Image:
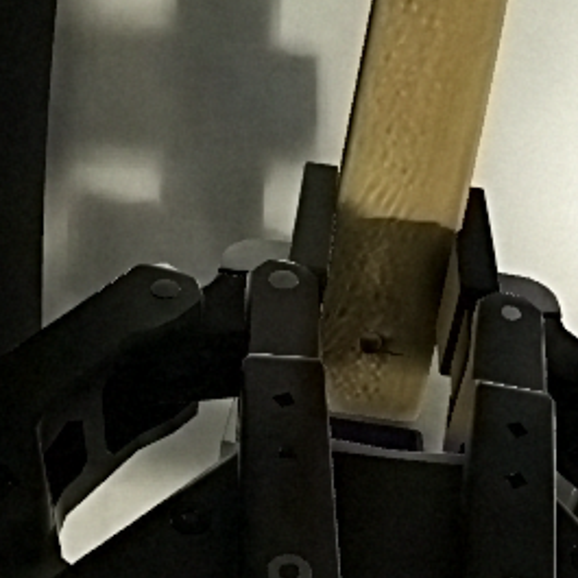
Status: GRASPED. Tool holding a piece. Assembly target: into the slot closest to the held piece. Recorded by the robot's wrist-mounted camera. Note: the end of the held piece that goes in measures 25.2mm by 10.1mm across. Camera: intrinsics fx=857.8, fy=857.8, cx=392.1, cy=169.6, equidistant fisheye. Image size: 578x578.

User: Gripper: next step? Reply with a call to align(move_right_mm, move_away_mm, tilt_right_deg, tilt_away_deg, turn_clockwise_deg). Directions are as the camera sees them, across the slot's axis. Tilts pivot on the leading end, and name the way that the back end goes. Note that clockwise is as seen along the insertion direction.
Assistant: align(0.2, -8.7, 0, 4, 1)
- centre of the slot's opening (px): (354, 436)
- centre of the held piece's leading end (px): (359, 405)
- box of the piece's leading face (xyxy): [301, 385, 417, 425]
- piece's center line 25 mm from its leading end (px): (379, 305)
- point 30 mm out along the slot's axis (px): (381, 307)
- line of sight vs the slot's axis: 58°
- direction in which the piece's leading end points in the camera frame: [-0.18, 0.93, 0.31]
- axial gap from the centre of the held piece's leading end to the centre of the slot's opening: 2.6 mm
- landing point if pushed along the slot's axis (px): (357, 415)
